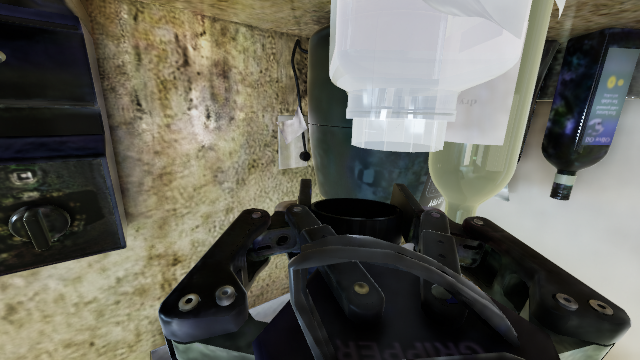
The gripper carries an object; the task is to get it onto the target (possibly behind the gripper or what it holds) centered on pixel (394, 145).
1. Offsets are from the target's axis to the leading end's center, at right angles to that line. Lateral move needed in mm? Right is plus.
19.5 mm

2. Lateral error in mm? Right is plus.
-19.5 mm

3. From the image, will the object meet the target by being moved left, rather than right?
No

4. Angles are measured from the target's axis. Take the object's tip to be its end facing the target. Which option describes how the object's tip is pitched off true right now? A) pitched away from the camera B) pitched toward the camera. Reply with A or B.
A

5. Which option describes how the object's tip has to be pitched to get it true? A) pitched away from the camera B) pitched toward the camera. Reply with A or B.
B

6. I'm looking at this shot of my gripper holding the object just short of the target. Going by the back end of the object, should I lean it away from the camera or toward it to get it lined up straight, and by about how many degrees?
Away from the camera, 7°
